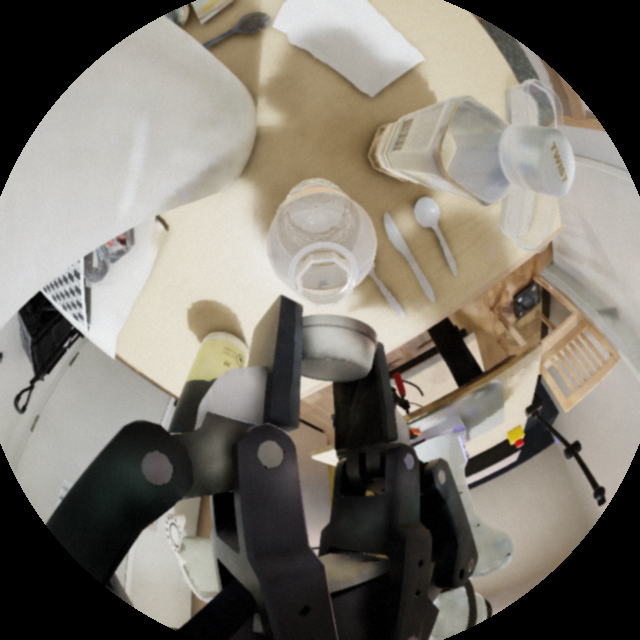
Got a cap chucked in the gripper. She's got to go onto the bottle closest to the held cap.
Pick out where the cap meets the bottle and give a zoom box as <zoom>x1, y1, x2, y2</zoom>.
<zoom>230, 210, 430, 410</zoom>
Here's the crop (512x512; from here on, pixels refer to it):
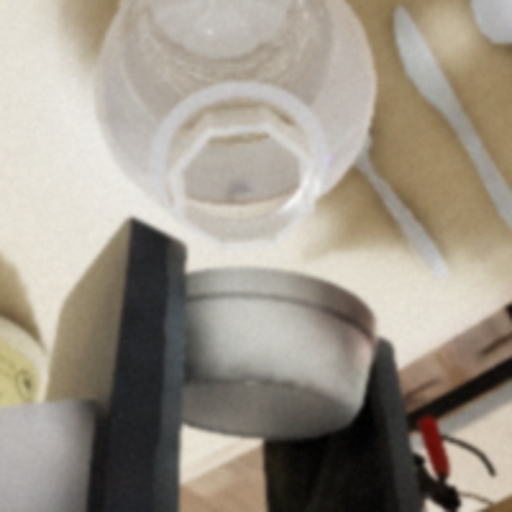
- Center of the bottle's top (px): (243, 191)
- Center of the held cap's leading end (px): (257, 326)
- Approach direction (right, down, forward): [-0.04, -0.61, 0.79]
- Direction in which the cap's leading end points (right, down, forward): [0.11, -0.86, 0.49]
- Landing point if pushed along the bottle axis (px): (244, 211)
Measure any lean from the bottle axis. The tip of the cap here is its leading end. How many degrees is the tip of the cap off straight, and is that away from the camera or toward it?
22°, toward the camera
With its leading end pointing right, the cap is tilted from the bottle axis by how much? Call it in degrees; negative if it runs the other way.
11
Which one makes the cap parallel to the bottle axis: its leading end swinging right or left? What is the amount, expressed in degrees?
Left, 11°
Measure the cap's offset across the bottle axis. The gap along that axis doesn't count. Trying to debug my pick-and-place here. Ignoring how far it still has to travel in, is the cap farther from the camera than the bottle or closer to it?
Farther
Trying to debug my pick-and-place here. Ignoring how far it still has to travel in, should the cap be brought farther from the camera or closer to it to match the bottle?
Closer
